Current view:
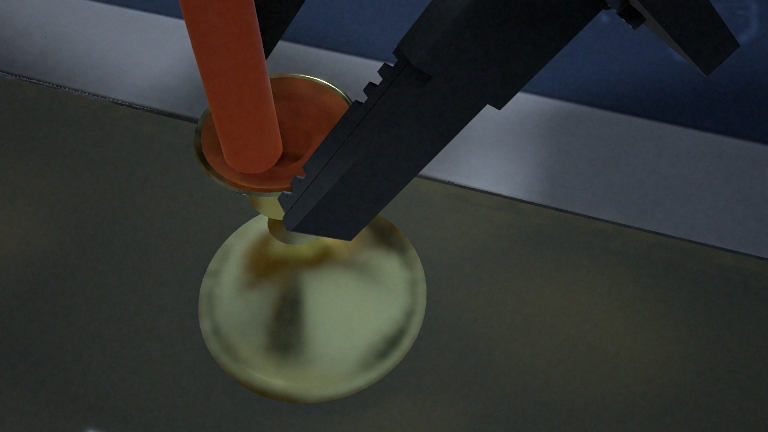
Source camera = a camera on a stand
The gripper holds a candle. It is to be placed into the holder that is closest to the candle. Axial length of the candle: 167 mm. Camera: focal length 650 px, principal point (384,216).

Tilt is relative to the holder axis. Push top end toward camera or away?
toward
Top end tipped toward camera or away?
away
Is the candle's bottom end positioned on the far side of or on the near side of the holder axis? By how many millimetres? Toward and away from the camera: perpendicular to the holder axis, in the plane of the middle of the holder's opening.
7 mm to the near side
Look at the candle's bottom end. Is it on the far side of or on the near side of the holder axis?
near side
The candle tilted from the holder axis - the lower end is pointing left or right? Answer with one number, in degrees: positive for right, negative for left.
-1.0
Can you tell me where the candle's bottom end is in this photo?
(254,154)
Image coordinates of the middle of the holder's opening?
(277,128)
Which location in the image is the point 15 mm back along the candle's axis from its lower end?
(240,96)
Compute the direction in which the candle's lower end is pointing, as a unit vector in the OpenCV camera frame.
[0.02, 0.63, 0.78]
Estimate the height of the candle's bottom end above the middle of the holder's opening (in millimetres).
1
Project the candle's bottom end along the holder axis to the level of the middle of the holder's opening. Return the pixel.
(255,158)
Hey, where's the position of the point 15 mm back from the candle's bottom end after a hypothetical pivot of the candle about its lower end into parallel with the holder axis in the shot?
(239,99)
